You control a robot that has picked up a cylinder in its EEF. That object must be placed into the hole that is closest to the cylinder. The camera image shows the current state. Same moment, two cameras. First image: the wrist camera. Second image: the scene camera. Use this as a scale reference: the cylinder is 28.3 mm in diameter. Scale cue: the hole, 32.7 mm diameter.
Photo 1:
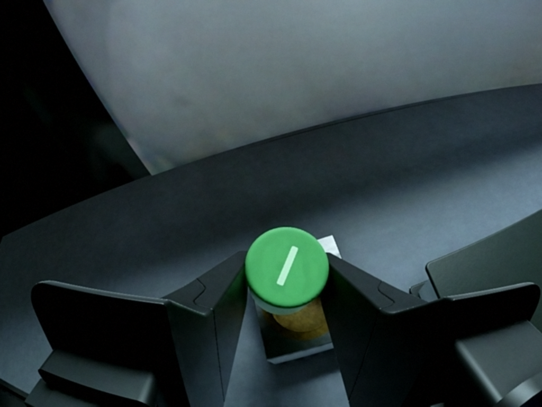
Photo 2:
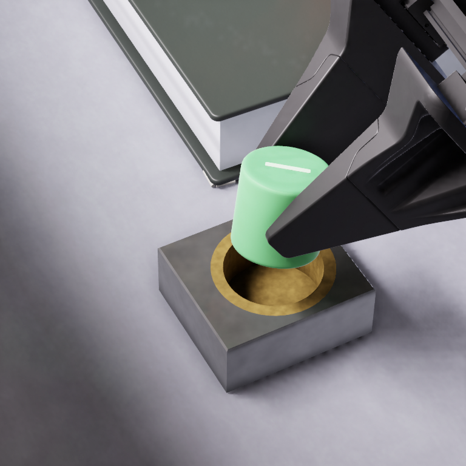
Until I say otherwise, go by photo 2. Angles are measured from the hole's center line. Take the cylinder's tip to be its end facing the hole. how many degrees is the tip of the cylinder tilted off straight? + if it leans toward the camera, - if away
+15°
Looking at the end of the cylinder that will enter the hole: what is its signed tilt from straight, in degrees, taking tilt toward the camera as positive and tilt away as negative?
15°
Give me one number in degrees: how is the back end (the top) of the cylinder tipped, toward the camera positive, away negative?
-15°
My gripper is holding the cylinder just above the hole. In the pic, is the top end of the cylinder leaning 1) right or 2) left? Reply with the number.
1
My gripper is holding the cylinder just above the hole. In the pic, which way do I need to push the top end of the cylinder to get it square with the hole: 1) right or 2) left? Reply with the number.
2
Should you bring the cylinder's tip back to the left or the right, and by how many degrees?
The right, 6°
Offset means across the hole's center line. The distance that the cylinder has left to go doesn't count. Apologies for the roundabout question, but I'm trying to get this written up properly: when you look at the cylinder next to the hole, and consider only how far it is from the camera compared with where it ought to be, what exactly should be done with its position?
Move it farther from the camera
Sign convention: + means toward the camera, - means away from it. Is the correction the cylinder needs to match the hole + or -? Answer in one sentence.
The correction is -.
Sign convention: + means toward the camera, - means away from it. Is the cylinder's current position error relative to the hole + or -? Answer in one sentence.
The error is +.
